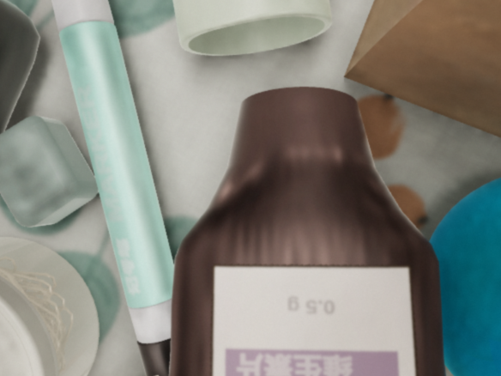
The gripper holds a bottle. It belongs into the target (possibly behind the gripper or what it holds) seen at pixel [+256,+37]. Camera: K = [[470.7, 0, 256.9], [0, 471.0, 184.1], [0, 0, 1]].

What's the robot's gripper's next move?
Swing the bottle's rear end 8° to the right and 16° further from the camera, pivoting on its leading end. Move the bottle 8.5 mm to the left and 5.0 mm nearer to the camera. Then push it straight in.

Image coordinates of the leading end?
(298, 108)

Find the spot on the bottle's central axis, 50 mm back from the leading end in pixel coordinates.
(298, 297)

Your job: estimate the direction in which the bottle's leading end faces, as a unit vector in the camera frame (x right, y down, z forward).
[0.02, -0.98, 0.19]

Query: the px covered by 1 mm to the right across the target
3.8

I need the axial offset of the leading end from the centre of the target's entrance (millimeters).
19.5 mm

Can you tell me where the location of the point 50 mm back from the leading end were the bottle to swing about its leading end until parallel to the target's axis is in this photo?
(322, 287)

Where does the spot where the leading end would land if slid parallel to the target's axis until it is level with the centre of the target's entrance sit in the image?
(288, 36)

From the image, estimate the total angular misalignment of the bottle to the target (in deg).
18°
